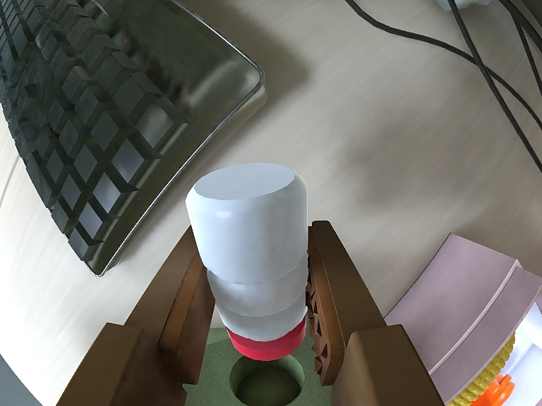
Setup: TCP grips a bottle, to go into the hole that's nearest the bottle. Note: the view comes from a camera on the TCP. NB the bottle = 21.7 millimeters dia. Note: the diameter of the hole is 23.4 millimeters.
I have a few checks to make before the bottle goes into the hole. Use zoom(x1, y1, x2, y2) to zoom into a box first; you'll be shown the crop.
zoom(130, 86, 450, 406)
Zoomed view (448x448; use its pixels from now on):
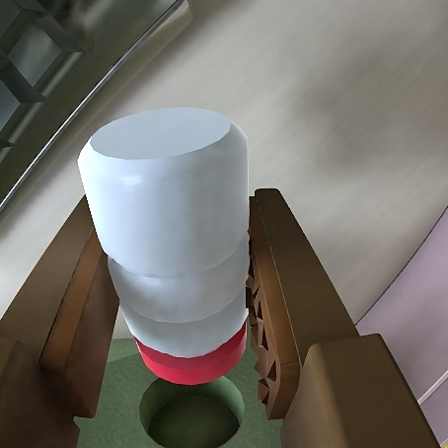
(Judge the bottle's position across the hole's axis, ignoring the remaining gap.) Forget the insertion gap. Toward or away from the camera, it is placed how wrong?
Too far away from the camera
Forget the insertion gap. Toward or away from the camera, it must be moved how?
Toward the camera
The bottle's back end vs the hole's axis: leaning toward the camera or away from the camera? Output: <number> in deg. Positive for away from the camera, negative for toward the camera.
-3
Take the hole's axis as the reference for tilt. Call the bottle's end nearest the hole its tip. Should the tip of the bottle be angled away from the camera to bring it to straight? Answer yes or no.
no
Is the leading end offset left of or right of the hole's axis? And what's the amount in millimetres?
1.5 mm right
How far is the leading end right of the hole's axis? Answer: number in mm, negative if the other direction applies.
1.5
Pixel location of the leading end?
[192, 342]
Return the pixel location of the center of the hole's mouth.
[191, 407]
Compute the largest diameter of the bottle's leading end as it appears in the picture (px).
106
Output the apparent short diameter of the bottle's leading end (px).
83
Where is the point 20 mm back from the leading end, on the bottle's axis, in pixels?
[180, 270]
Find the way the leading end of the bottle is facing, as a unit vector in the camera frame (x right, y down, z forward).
[0.09, 0.90, 0.43]
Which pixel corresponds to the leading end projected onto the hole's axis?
[187, 363]
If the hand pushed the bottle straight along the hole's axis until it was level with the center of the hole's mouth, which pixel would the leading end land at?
[196, 389]
